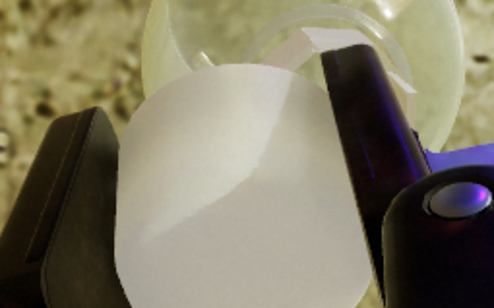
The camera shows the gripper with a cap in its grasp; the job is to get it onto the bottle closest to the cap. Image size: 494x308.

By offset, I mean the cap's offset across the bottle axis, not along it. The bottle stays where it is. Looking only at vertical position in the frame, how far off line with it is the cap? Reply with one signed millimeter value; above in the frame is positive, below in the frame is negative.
-1 mm
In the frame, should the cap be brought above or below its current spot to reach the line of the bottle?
Above
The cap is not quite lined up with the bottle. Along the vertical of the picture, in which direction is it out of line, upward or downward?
Downward
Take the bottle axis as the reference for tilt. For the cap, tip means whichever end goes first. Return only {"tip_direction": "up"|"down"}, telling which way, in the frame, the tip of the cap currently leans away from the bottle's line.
{"tip_direction": "up"}
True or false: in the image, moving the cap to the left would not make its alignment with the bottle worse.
False
